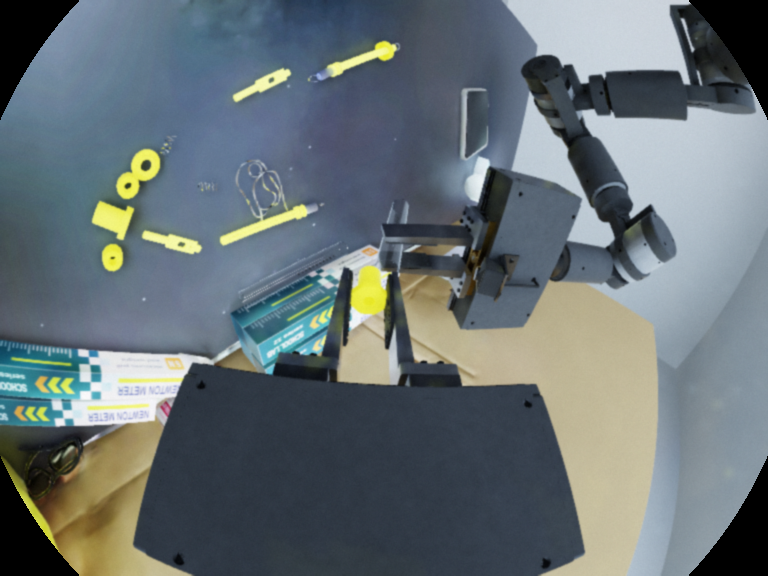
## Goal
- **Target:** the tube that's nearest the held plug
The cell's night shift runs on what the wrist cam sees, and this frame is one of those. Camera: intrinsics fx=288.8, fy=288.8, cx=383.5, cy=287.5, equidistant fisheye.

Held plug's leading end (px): (369, 274)

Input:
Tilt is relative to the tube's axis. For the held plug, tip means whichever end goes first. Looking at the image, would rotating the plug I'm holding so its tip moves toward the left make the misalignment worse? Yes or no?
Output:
Yes

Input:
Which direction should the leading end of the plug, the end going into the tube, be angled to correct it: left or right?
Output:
right
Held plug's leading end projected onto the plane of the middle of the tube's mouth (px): (371, 267)
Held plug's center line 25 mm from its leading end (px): (369, 298)

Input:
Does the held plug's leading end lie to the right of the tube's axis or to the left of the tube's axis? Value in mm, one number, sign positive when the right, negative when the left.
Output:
-10.8

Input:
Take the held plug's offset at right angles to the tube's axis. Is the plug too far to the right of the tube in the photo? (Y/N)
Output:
N
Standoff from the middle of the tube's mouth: 9.4 mm
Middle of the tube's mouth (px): (386, 270)
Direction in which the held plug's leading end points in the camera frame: [-0.02, -0.64, 0.77]
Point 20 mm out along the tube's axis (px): (382, 285)
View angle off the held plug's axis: 37°
